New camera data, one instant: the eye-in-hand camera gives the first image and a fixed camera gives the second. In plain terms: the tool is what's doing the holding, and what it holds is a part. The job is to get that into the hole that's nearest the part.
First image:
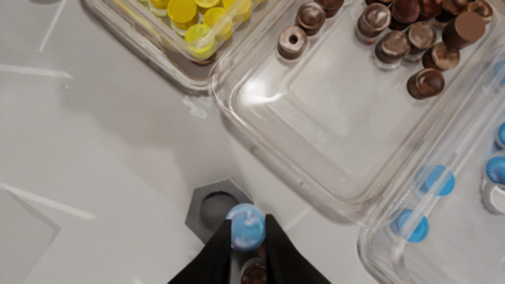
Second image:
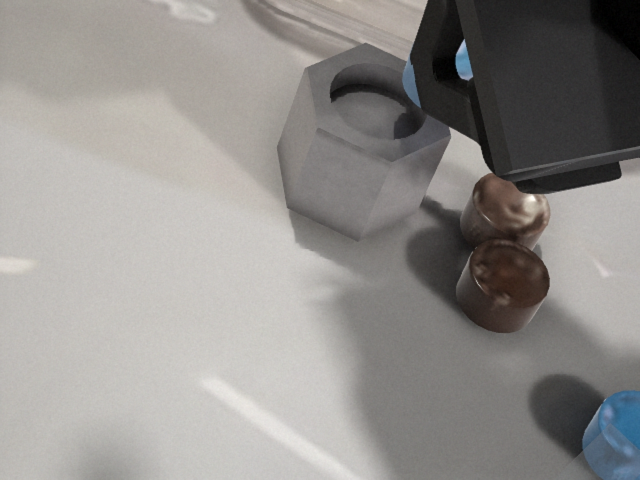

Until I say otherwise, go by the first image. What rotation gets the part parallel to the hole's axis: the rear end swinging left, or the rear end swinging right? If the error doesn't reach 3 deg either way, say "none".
none

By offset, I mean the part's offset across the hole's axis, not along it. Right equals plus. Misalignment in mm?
13.4 mm

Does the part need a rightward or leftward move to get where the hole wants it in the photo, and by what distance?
Leftward, 13.4 mm

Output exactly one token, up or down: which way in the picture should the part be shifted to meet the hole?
up

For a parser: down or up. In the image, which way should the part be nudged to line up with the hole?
up
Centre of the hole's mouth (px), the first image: (219, 214)
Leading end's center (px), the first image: (245, 222)
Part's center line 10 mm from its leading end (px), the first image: (244, 228)
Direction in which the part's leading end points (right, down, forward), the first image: [-0.01, 0.10, 1.00]
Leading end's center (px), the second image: (441, 88)
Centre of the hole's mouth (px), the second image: (378, 100)
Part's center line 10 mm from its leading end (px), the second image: (454, 58)
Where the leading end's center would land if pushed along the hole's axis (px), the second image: (435, 103)
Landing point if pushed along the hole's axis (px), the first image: (245, 220)

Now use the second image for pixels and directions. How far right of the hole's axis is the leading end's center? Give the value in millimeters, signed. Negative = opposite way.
+12.2

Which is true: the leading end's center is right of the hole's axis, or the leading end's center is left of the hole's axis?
Right
